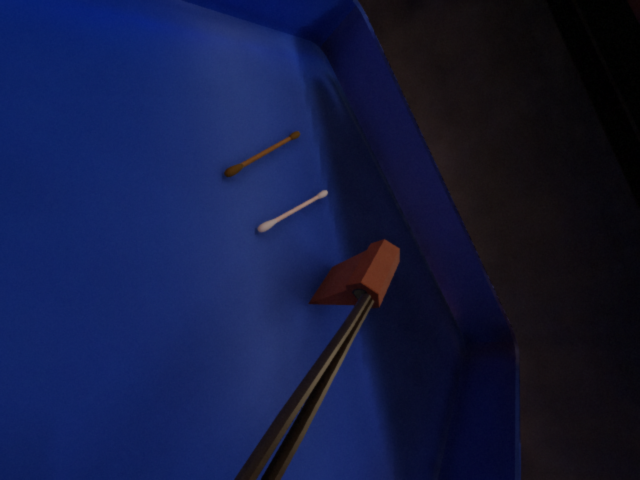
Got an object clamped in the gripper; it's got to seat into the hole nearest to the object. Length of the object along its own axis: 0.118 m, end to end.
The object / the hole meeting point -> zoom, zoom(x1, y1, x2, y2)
zoom(310, 260, 420, 370)
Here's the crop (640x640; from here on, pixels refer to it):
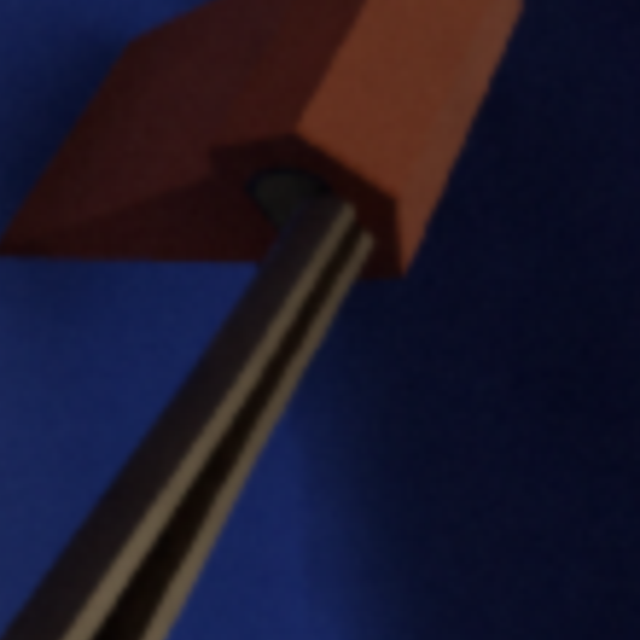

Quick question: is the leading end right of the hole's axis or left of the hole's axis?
Right

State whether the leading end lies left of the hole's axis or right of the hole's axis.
Right

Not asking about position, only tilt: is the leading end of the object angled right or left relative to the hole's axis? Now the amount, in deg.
Right, 4°

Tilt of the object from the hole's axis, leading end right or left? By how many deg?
Right, 4°

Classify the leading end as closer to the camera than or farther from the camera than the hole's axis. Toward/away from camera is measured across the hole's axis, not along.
Closer

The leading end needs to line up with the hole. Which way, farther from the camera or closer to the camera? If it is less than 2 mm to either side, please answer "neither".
Farther
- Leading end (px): (337, 223)
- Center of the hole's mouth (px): (304, 212)
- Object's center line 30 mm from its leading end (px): (144, 543)
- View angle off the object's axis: 54°
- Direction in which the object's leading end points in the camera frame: [0.54, -0.55, 0.64]

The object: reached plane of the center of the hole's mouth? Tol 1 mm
No
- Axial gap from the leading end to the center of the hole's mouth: 3.5 mm
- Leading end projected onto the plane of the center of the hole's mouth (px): (352, 191)
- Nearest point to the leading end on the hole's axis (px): (288, 243)
